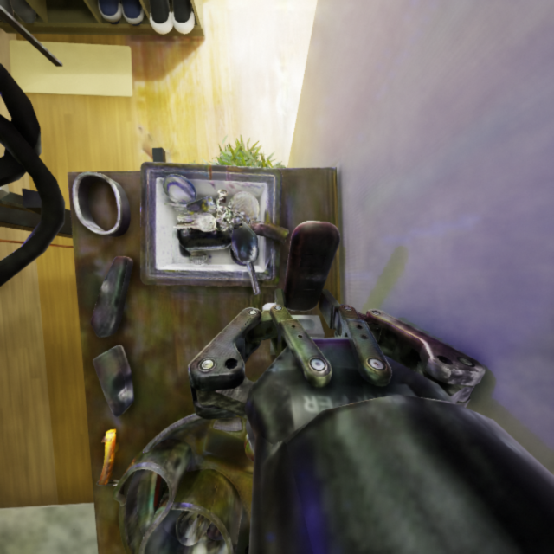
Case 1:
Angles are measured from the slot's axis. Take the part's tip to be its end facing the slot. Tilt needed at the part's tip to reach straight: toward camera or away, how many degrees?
Toward, 8°
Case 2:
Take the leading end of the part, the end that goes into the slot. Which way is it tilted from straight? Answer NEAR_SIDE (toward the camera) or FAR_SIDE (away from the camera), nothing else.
FAR_SIDE
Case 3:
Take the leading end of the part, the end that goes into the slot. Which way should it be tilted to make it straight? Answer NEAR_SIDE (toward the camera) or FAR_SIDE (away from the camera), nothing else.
NEAR_SIDE
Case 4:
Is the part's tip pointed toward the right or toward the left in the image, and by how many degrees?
Toward the left, 2°
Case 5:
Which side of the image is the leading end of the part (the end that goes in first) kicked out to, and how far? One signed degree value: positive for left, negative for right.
2°
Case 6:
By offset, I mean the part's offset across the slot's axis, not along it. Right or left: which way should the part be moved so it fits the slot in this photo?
right
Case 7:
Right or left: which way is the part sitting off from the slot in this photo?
left
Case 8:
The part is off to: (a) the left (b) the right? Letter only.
a
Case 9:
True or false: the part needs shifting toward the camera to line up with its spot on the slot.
True
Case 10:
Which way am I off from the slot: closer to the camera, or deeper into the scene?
Deeper into the scene.
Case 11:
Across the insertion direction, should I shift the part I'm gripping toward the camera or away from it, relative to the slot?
I should shift it toward the camera.
